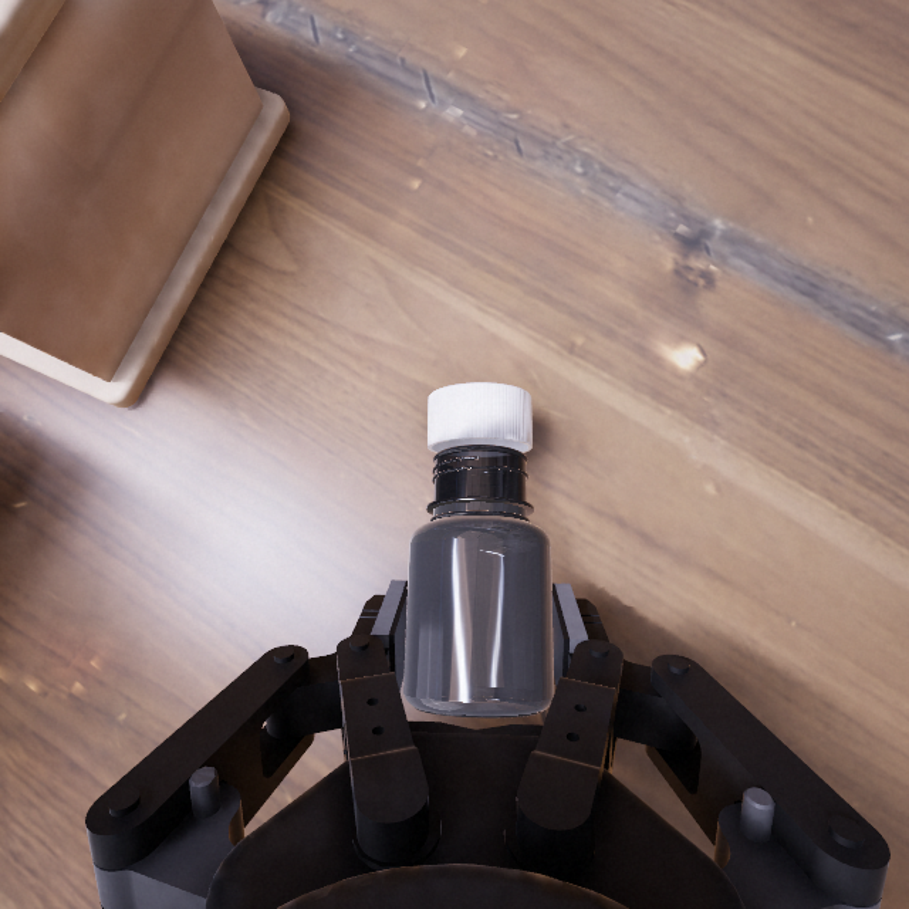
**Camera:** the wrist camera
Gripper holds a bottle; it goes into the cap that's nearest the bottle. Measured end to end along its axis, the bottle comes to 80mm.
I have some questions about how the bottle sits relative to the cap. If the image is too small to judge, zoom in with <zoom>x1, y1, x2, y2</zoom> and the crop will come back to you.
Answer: <zoom>180, 320, 660, 800</zoom>
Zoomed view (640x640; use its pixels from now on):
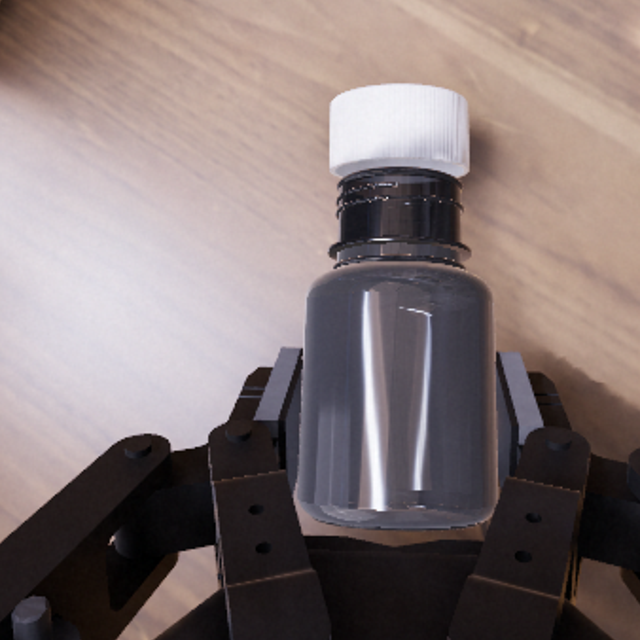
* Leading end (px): [399, 184]
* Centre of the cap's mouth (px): [399, 171]
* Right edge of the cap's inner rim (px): [464, 171]
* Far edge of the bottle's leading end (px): [399, 201]
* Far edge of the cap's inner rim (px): [399, 183]
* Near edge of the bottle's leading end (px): [399, 164]
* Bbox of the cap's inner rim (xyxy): [336, 158, 464, 182]
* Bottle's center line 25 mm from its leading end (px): [399, 280]
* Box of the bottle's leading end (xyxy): [337, 164, 462, 201]
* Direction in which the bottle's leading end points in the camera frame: [0.02, -0.96, 0.29]
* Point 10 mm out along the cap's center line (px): [399, 209]
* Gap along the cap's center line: 3.7 mm
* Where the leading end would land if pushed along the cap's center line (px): [399, 170]
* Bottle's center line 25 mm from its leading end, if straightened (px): [400, 281]
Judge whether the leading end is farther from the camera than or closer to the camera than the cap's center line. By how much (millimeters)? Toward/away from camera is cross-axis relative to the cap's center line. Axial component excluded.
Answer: Can't tell exactly from this view: somewhere between 4.0 mm closer and 7.0 mm farther. I'd look again from closer, or from another side.
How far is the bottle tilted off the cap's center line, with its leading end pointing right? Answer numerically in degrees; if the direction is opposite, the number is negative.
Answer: 0.5
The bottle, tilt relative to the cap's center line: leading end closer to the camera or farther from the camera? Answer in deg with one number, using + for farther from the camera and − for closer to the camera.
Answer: 6.5
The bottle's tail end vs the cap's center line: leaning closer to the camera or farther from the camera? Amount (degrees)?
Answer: 6.5° closer
